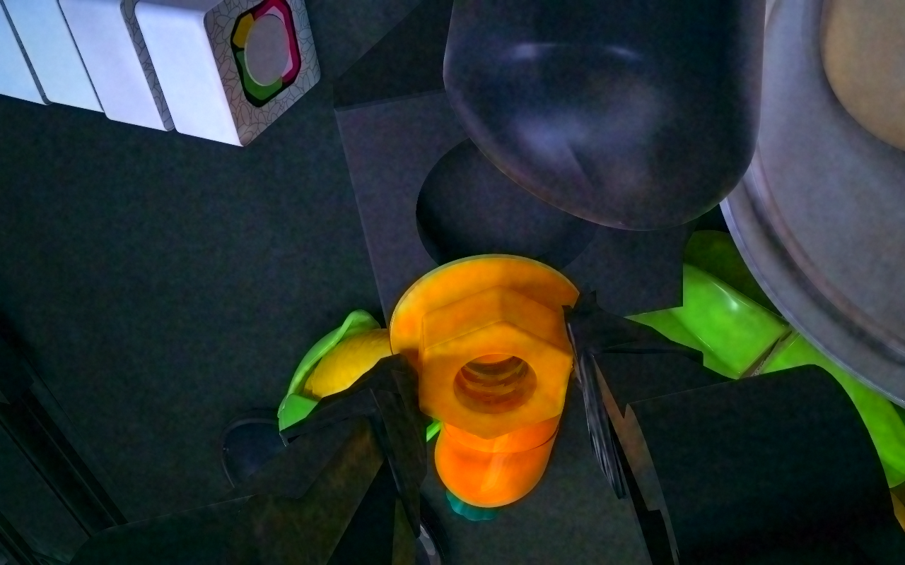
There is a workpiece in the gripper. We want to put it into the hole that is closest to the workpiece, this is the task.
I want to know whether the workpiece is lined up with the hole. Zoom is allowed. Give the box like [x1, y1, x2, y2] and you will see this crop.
[130, 20, 570, 460]
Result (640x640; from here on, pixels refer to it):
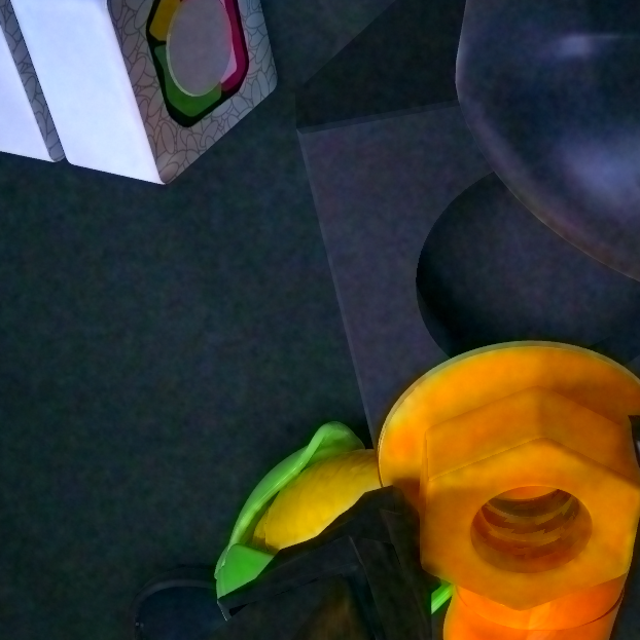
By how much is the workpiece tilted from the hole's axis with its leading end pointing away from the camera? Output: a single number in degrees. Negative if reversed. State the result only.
-1.1
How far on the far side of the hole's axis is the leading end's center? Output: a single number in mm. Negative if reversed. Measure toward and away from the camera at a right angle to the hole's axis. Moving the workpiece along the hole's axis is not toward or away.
5
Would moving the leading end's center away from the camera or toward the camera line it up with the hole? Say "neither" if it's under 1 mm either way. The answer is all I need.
toward
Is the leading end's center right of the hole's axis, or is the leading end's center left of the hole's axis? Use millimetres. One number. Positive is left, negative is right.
9
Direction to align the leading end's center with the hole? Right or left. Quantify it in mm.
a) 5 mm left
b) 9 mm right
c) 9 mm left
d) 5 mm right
b
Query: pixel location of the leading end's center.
[522, 456]
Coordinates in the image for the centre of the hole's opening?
[554, 278]
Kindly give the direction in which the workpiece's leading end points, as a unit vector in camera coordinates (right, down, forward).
[-0.05, -0.63, 0.78]
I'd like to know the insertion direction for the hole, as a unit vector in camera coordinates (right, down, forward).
[-0.11, -0.60, 0.80]
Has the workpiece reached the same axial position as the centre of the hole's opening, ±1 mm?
no
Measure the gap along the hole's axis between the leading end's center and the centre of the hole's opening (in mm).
27
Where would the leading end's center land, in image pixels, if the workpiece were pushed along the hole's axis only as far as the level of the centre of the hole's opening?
[494, 326]
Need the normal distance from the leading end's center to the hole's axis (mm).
11
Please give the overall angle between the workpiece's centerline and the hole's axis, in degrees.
4.0
